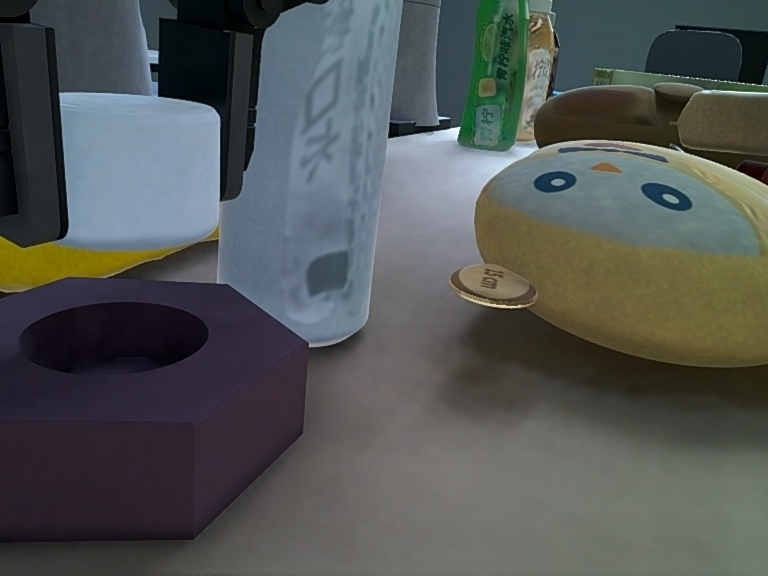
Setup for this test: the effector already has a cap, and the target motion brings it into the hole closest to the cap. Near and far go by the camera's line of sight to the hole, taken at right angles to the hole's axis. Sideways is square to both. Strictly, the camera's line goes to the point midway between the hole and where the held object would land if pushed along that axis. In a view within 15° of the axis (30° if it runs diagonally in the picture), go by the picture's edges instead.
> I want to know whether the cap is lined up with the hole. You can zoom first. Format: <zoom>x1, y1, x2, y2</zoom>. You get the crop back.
<zoom>0, 20, 470, 490</zoom>
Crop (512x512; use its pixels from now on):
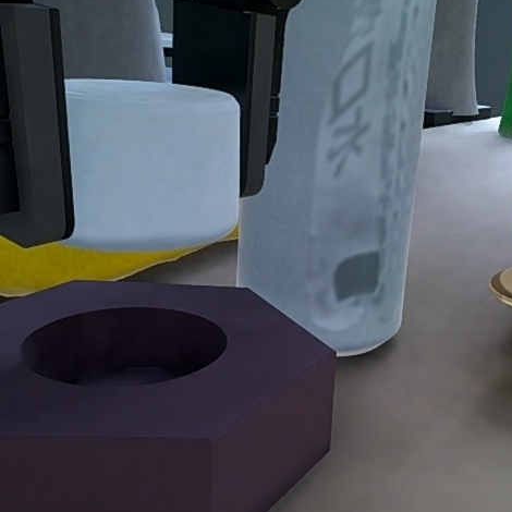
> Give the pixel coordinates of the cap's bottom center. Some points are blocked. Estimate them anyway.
[138, 223]
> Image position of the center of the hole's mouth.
[128, 342]
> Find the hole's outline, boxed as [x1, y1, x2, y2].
[19, 307, 227, 386]
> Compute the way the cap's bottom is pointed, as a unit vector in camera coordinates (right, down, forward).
[-0.09, 0.93, 0.35]
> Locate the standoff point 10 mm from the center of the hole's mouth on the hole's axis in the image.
[126, 295]
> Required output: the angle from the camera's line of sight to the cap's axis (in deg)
74
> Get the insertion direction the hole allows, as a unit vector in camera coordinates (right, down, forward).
[-0.10, 0.94, 0.33]
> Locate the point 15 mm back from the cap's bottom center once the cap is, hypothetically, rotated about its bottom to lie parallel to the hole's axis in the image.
[136, 145]
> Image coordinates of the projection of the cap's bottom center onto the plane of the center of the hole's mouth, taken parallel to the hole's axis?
[142, 338]
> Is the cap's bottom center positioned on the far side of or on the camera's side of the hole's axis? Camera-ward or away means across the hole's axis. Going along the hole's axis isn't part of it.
Far side
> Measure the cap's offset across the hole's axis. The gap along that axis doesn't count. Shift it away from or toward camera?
Toward
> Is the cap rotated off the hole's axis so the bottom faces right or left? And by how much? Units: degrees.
1 degree right
